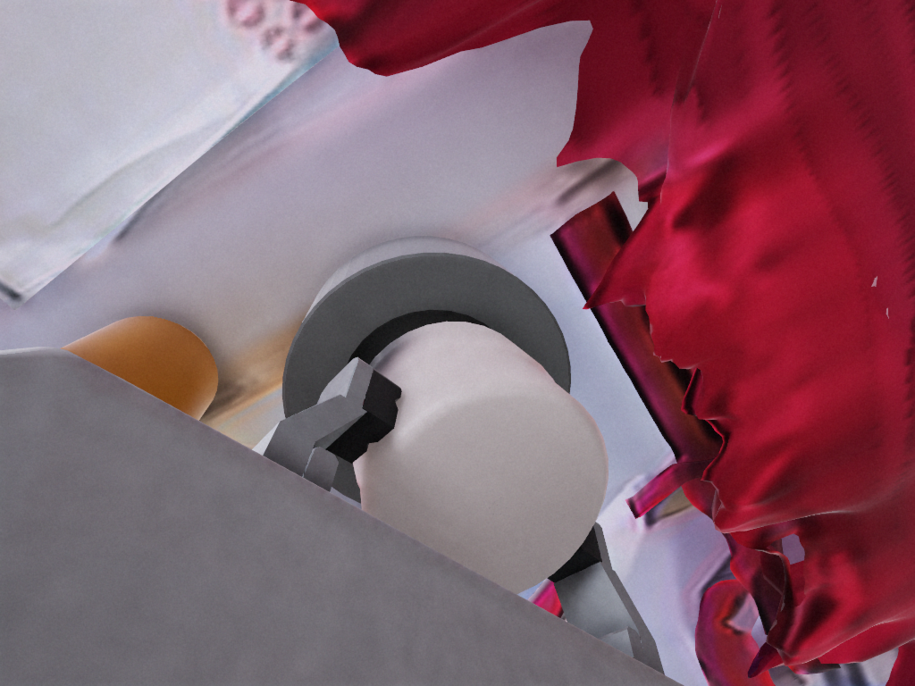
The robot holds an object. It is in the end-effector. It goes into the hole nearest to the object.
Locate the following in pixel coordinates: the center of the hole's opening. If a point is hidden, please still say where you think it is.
[433, 397]
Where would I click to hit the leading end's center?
[449, 415]
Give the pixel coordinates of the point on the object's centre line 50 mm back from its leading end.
[491, 494]
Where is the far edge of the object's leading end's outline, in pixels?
[468, 494]
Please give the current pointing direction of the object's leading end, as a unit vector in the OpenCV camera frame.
[-0.24, -0.28, 0.93]
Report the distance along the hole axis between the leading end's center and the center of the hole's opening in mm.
19 mm
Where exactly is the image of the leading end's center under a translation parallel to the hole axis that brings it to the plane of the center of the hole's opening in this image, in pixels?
[443, 392]
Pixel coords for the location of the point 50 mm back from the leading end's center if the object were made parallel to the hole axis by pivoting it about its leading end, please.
[473, 504]
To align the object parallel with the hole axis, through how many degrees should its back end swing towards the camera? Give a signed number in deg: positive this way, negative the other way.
-2
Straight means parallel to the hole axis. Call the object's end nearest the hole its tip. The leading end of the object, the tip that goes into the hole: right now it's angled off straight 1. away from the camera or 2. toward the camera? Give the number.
1
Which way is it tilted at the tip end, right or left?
left
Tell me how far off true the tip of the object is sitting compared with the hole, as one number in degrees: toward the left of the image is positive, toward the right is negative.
6°
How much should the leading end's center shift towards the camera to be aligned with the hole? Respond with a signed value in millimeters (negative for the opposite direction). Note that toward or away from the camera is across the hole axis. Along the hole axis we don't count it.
-1
